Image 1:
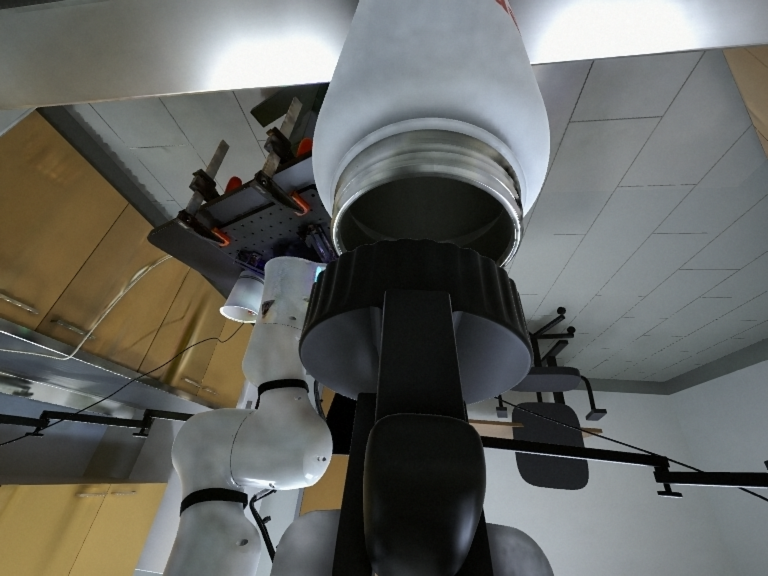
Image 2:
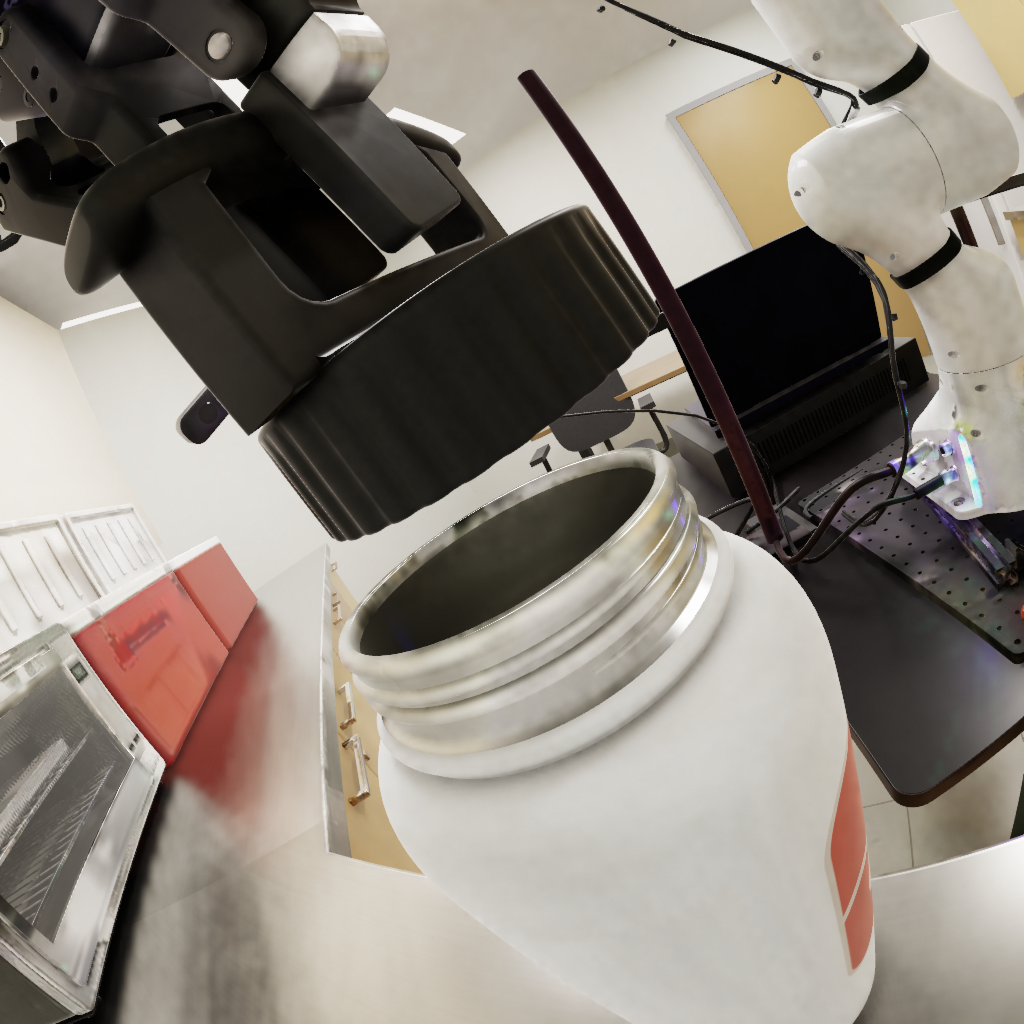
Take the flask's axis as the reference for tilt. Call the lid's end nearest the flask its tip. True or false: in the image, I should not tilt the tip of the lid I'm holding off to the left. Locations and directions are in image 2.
False
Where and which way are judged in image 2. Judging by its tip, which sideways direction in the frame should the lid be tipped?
Left
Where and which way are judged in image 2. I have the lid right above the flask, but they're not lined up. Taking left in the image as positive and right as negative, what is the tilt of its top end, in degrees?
5°
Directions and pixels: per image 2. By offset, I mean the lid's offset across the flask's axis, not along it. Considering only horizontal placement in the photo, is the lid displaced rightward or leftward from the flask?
It's displaced rightward.
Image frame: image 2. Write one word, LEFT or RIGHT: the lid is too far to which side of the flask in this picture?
RIGHT
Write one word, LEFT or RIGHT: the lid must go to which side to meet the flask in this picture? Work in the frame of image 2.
LEFT
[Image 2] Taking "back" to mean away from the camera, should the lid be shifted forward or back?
forward
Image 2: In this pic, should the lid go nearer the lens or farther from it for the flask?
Nearer
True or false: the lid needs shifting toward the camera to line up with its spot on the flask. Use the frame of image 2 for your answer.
True
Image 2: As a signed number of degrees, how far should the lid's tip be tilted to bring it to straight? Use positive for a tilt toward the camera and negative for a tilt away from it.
+6°
